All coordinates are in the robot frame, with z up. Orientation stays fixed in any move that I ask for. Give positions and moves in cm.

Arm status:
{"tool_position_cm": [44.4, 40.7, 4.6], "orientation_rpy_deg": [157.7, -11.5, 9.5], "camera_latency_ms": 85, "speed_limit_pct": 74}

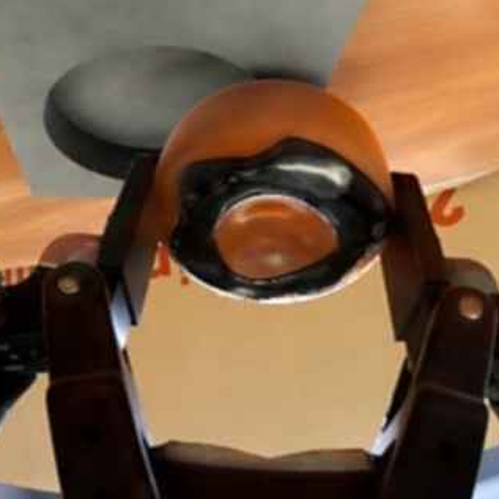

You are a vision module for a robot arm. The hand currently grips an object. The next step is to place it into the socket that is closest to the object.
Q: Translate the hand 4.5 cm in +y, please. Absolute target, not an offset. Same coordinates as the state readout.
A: [44.4, 45.2, 4.6]
